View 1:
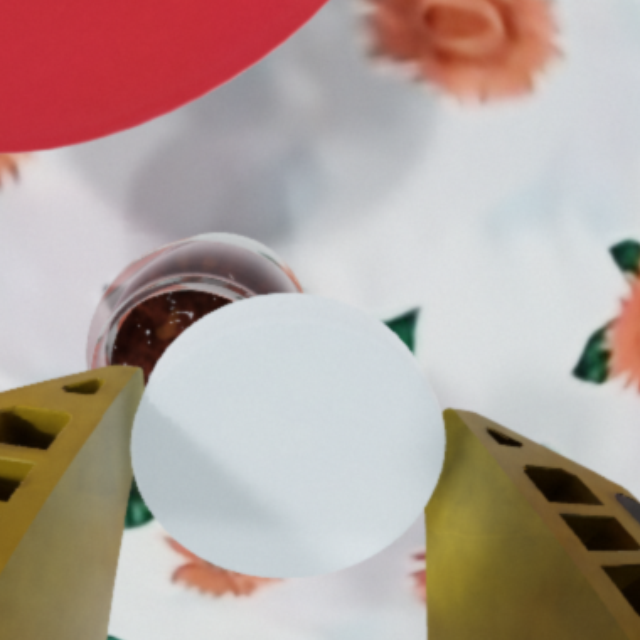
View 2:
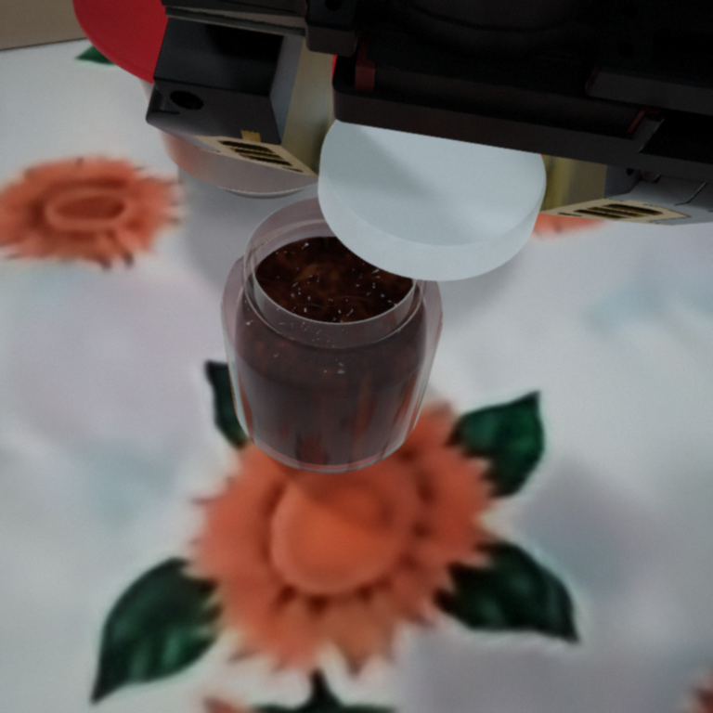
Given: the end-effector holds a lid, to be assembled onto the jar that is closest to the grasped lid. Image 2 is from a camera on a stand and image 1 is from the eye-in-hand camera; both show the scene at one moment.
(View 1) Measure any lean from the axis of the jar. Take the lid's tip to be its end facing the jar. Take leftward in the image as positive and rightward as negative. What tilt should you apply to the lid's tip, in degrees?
-2°
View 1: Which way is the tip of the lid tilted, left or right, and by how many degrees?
Left, 2 degrees
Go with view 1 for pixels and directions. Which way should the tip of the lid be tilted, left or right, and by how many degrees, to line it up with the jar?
Right, 2 degrees
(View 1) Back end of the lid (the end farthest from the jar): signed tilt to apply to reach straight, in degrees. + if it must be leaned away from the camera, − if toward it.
-5°
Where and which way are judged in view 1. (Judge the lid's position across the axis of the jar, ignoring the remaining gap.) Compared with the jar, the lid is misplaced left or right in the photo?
Right
